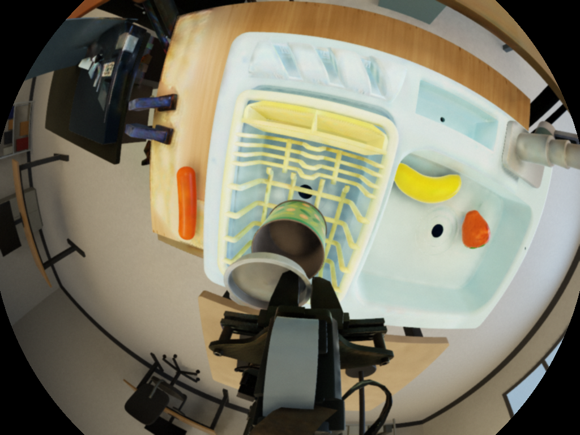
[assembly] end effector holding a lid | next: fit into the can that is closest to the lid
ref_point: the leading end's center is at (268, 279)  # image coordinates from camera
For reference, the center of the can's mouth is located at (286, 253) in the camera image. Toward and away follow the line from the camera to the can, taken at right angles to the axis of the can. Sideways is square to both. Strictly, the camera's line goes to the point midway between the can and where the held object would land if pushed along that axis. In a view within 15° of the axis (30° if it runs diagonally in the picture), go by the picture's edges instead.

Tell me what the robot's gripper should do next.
Swing the lid's back end 9 degrees left and 11 degrees to the near side, pivoting on its leading end. Shift the lid 5.5 mm right and 11.4 mm to the near side. Then push it straight in.

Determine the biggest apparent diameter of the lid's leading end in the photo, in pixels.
77 px

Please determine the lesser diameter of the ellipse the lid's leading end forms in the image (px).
47 px

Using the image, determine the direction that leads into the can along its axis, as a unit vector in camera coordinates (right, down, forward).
[0.17, -0.33, 0.93]

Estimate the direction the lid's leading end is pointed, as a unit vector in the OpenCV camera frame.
[0.08, -0.55, 0.83]

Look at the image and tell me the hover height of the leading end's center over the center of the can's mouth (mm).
26.6 mm

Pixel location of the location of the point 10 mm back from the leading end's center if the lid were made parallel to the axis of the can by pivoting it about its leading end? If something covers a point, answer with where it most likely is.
(265, 287)

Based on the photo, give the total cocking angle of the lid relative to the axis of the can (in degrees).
15 degrees
